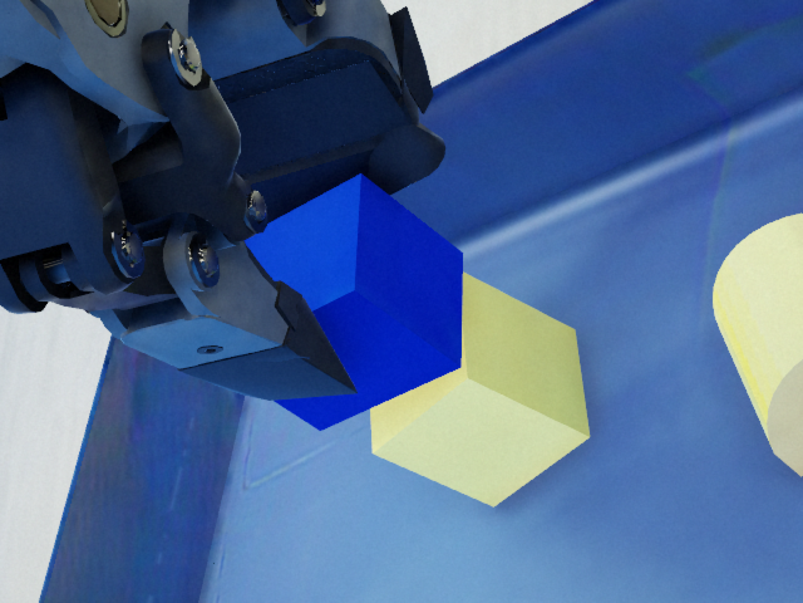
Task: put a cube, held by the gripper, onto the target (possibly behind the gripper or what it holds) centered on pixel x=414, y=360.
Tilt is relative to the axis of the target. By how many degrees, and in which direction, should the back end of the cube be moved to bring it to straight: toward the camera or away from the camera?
7.3°, away from the camera
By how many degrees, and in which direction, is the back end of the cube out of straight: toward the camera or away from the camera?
7.3°, toward the camera
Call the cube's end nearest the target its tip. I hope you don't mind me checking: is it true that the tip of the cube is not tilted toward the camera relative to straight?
Yes
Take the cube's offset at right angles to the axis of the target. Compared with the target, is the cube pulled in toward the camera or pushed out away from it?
Pushed out
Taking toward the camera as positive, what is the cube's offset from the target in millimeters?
-4 mm
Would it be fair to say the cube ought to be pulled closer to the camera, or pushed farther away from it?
pulled
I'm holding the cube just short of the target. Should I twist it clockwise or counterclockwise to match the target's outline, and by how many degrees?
Counterclockwise, 6.6 degrees.
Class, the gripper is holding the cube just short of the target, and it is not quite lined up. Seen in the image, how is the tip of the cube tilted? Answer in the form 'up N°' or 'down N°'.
down 7.1°
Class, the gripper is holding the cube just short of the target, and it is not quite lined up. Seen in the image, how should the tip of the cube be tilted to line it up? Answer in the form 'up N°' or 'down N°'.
up 7.1°
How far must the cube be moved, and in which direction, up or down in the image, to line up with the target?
1 mm down
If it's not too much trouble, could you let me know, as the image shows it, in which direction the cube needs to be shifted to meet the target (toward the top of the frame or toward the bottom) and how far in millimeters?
Toward the bottom of the frame, 1 mm
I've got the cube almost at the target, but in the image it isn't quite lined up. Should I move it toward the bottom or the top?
bottom
